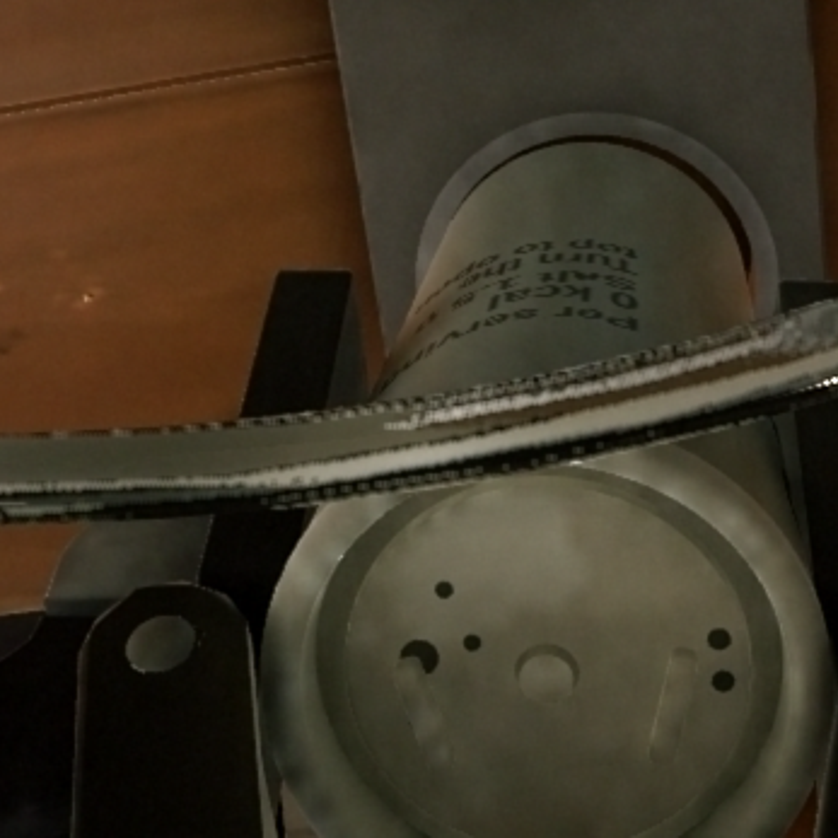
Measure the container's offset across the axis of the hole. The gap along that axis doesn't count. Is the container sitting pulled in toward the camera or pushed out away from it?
Pulled in toward the camera, 5.0 mm.

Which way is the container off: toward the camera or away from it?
Toward the camera, 5.0 mm.

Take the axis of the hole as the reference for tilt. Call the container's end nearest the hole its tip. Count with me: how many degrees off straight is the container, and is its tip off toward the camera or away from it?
5.5 degrees, away from the camera.

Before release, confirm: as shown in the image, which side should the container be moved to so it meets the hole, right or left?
Right

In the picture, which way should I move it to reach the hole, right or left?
right
